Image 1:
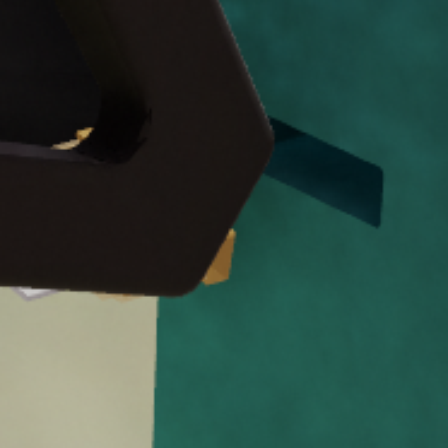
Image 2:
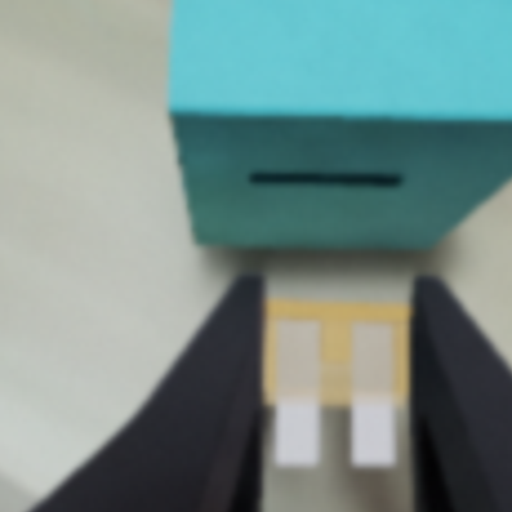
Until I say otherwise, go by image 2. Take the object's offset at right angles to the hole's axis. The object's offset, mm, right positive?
0.9 mm
